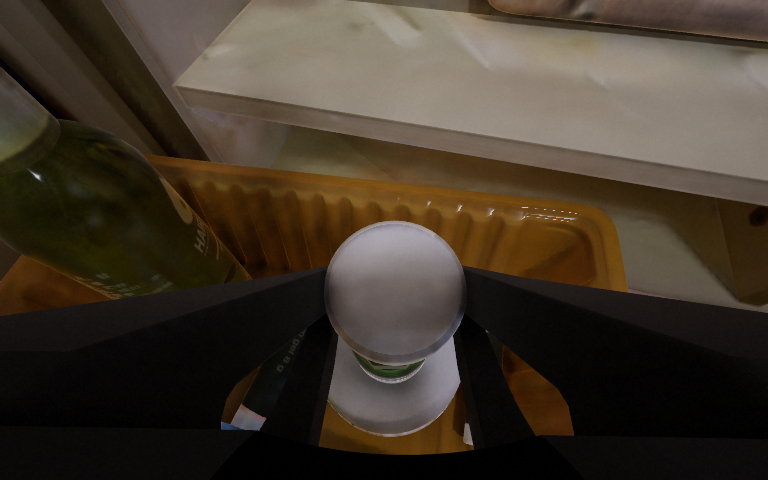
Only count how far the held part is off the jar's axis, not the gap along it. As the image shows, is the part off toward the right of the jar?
Yes

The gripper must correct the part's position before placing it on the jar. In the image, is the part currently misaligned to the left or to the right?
To the right

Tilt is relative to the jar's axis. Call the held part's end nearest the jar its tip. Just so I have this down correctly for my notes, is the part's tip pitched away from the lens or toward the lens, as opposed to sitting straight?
Away

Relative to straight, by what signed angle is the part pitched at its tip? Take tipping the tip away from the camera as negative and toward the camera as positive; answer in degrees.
-7°

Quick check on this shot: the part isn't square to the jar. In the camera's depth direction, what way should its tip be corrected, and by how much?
Toward the camera, 7°

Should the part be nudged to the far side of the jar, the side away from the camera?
Yes
